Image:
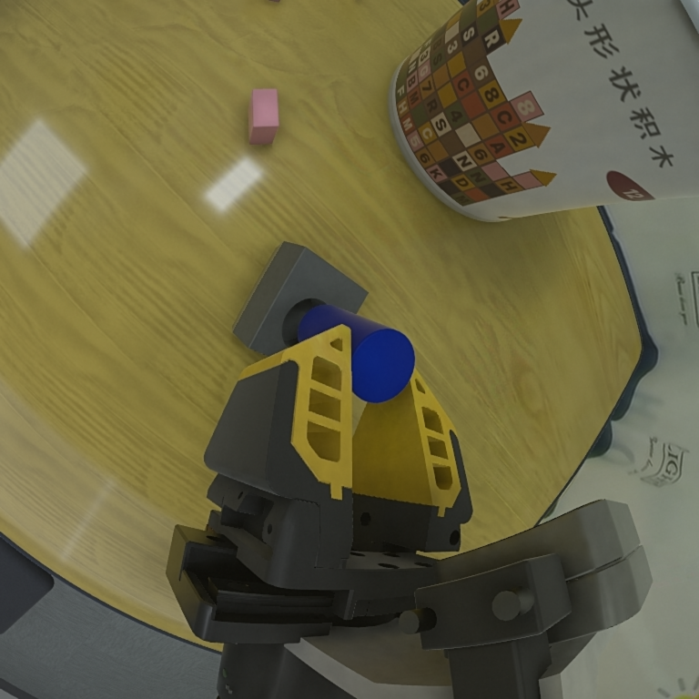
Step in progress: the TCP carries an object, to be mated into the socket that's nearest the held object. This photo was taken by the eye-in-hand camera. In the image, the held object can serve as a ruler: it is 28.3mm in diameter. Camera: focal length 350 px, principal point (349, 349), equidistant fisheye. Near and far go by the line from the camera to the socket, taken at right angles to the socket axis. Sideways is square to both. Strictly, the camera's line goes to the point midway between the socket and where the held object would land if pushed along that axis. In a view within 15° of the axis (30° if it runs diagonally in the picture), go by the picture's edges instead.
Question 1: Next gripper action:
Tilt the object's rear end 13 deg away from the camera, pivoting on its leading end. Move the object 2 mm down in the image. Then slide it straight in.
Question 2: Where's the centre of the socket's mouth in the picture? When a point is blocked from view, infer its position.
(308, 326)
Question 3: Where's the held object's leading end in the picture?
(324, 332)
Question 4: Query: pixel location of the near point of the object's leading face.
(301, 318)
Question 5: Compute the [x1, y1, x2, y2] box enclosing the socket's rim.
[281, 298, 332, 354]
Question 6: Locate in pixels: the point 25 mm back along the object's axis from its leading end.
(345, 344)
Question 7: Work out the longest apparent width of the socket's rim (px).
59
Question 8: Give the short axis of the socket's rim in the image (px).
47
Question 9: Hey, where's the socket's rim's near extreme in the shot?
(287, 313)
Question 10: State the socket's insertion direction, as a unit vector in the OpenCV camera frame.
[-0.59, -0.37, 0.72]
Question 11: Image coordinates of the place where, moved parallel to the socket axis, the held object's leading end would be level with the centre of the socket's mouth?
(310, 323)
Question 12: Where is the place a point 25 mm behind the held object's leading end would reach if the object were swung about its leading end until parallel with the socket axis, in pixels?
(353, 350)
